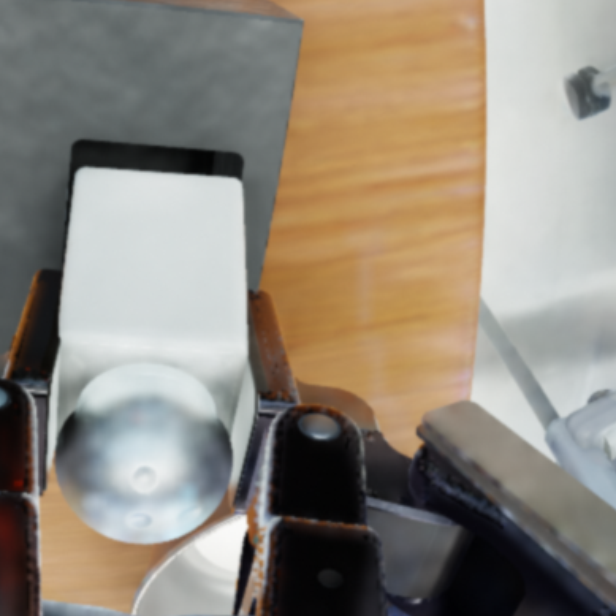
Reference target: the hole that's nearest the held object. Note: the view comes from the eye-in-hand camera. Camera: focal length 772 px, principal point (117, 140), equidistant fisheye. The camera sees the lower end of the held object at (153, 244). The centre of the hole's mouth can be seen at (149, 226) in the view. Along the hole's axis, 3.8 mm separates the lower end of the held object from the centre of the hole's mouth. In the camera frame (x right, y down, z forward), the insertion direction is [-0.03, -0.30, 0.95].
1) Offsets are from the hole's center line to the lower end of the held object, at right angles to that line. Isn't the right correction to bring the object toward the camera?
Yes
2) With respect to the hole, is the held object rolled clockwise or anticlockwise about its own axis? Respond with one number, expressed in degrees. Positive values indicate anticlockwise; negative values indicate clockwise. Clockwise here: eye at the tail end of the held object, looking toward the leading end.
2.5
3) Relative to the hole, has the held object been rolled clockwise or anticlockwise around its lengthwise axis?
Anticlockwise
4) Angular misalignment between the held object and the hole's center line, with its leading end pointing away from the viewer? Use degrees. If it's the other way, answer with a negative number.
-2.8
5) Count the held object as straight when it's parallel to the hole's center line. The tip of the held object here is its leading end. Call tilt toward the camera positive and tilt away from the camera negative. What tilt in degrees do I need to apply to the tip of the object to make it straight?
-2.8°
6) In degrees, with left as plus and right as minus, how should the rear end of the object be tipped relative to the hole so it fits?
-5.5°
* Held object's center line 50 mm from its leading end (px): (147, 388)
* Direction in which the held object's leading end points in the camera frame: [0.06, -0.36, 0.93]
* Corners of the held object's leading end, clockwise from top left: (75, 164), (243, 176), (224, 315), (71, 304)
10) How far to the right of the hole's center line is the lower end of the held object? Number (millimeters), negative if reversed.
0.2
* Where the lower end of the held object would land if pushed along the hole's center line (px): (152, 236)
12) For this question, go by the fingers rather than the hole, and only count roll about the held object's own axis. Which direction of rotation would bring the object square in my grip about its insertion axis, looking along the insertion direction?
Clockwise
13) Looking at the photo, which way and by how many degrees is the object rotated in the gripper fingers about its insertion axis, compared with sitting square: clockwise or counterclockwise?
counterclockwise, 1.7°
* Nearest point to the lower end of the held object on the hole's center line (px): (150, 233)
